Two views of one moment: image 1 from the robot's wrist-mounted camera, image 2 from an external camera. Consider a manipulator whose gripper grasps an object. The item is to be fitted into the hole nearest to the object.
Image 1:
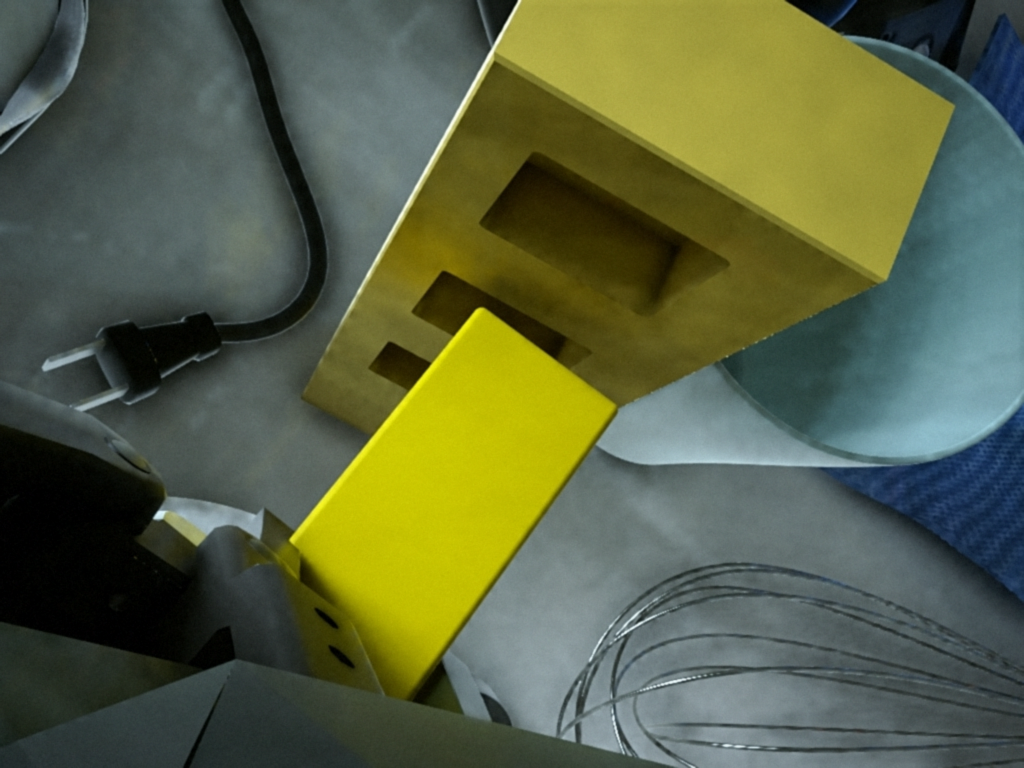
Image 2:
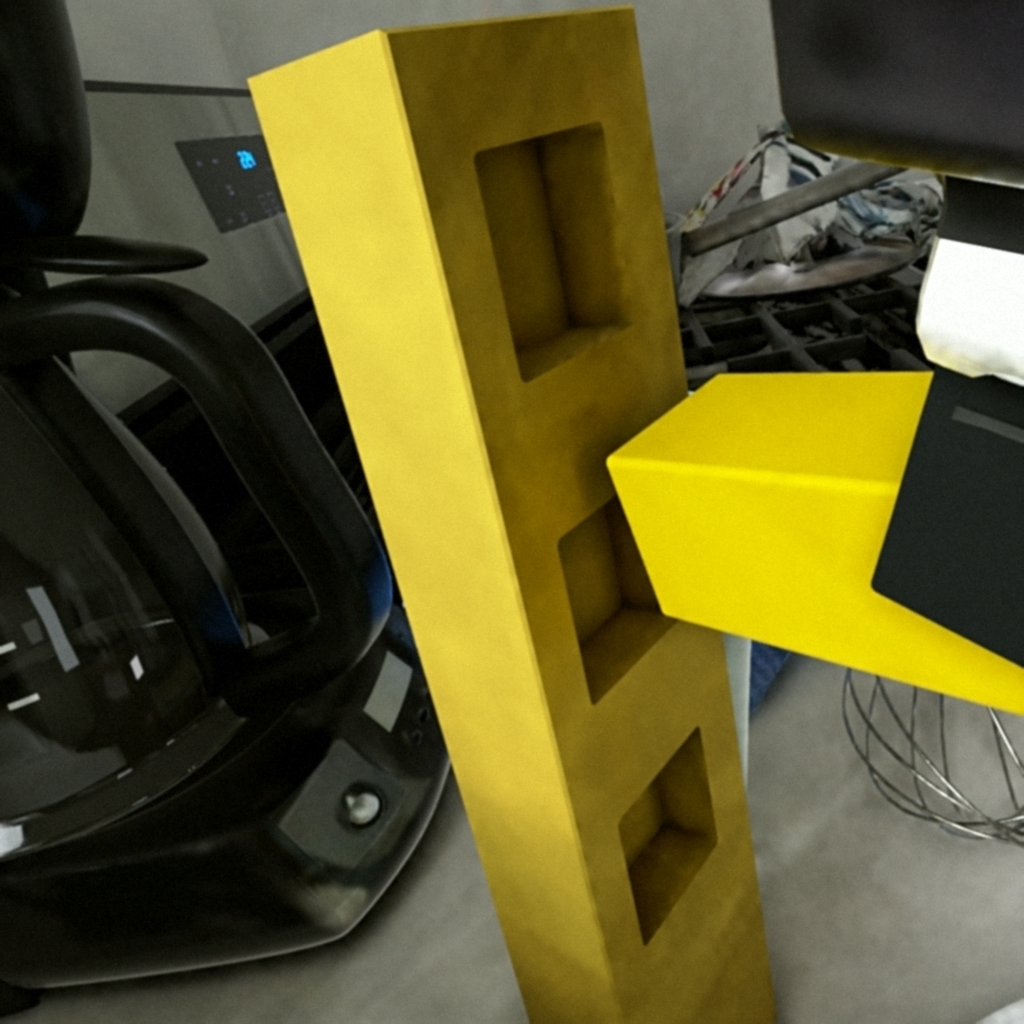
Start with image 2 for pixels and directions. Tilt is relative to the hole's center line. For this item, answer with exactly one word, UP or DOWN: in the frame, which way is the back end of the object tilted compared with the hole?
DOWN
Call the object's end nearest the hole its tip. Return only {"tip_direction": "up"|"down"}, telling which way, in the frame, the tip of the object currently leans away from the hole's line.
{"tip_direction": "up"}
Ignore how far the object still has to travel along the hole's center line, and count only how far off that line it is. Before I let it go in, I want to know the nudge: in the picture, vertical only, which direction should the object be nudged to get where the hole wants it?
Down
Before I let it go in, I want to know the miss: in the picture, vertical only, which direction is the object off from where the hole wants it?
Up
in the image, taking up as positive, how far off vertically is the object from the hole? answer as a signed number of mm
+15.2 mm
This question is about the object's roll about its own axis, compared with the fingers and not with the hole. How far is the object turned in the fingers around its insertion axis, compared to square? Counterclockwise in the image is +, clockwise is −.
14.0°
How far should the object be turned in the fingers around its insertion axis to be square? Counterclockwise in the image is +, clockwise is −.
-14.0°
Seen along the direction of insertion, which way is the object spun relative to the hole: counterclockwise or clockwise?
It's spun counterclockwise.
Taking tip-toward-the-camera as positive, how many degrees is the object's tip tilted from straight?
-12.5 degrees
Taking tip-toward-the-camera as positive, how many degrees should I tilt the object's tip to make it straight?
12.5 degrees
